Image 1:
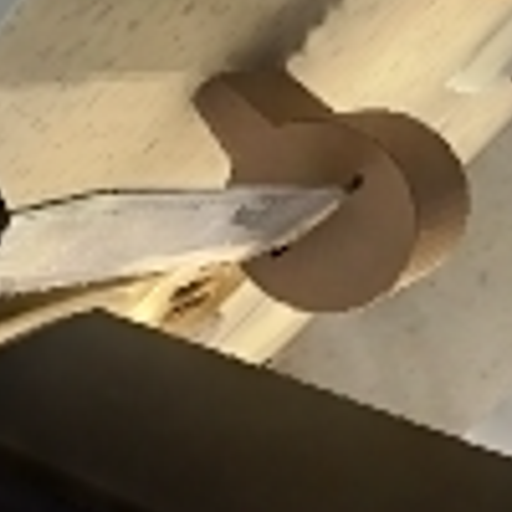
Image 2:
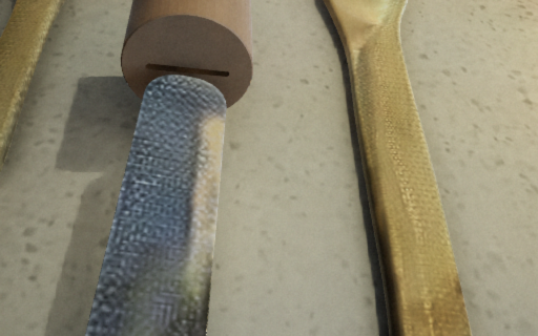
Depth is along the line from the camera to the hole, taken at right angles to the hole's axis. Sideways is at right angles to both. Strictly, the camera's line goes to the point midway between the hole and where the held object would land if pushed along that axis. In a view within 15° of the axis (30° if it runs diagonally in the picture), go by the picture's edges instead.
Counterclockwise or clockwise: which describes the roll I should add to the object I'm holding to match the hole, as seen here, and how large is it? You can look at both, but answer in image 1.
Counterclockwise, 5°.

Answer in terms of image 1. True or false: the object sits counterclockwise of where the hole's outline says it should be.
False.

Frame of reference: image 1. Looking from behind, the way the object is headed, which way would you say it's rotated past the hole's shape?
Clockwise.

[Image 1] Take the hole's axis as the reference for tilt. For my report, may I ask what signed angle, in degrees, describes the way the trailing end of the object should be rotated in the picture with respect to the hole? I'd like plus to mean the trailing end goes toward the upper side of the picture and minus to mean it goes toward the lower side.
-3°
